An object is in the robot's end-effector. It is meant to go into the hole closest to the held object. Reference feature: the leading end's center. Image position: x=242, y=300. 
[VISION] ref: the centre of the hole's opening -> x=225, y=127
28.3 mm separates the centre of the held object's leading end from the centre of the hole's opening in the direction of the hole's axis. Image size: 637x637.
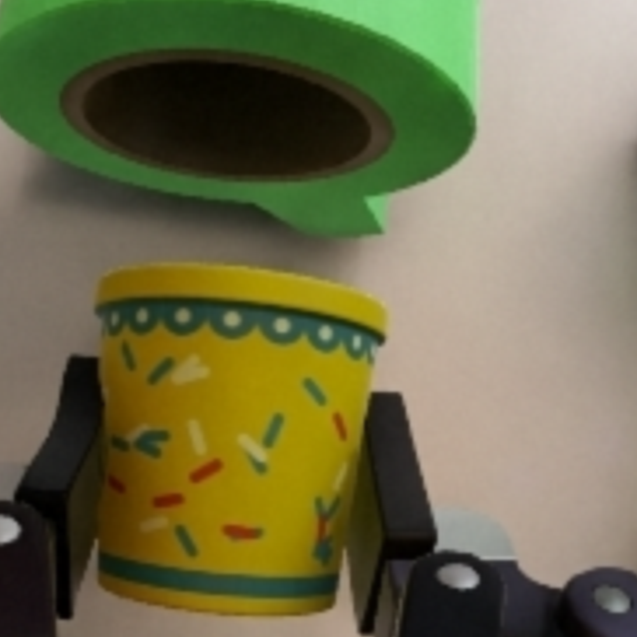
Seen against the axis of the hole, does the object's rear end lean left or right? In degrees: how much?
0°

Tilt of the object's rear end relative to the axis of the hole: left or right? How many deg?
0°

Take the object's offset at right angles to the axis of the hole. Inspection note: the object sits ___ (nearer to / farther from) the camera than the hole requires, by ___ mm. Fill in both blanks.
Farther from, 2.7 mm

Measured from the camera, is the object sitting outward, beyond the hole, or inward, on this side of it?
Outward

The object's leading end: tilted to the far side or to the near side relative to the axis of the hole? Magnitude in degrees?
1° to the far side
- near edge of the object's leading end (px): x=249, y=266
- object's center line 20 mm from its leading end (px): x=229, y=425
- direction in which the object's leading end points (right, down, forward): [0.08, -0.97, 0.21]
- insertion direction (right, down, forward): [0.07, -0.98, 0.20]
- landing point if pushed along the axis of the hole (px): x=260, y=137
